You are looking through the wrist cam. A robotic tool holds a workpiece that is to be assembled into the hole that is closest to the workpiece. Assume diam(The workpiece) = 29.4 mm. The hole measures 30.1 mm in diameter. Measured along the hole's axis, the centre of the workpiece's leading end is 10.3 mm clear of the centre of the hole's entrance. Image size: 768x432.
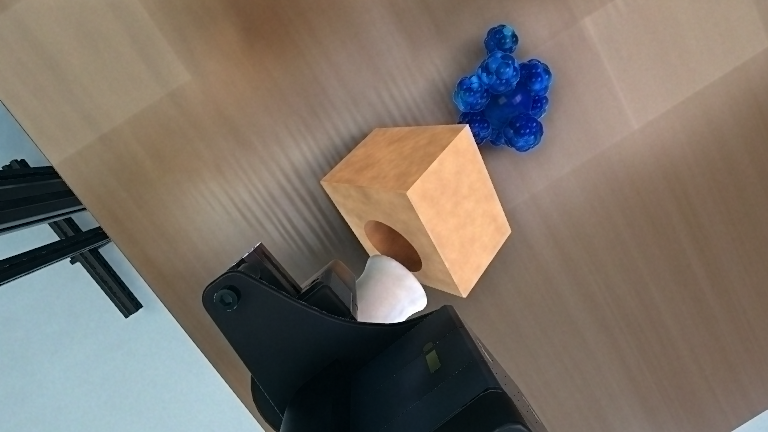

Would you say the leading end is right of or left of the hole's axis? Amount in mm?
Right, 10.6 mm

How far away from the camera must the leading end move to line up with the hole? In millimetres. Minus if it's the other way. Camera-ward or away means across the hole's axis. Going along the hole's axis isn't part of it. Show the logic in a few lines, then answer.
Leading end at (397, 281), hole at (392, 246)
Gap along the axis ≈ 10.3 mm
Pushed straight in, it lands at (411, 263)
Its miss has a component of 0.0 px farther from the camera
Scale that way ≈ 0.94 px/mm
Offset = 0.0 / 0.94 = 0.0 mm
=> 0.0

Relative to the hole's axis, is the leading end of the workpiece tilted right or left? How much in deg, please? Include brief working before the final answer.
Leading end at (397, 281)
20 mm back along its center line: (365, 317)
If it were straight, that would be at (366, 320)
The difference has a component of 2.6 px left
At about 2.64 px/mm, that's 2.6 / 2.64 = 1.0 mm
Its back end leans asin(1.0 / 20) = 3° that way, so its leading end points right
=> Right, 3°

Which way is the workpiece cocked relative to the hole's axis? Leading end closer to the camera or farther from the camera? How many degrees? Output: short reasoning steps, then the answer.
If it were straight, the workpiece would be seen about 70° from end-on
It's seen about 65° from end-on
Its back end leans 70 - 65 = 5° closer to the camera, so its leading end points farther from the camera
=> Farther, 5°

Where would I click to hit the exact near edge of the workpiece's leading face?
(408, 269)

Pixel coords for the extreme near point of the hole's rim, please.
(401, 234)

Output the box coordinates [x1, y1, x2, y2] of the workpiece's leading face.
[369, 253, 427, 308]

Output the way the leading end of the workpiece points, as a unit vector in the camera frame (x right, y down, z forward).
[0.62, -0.61, 0.50]
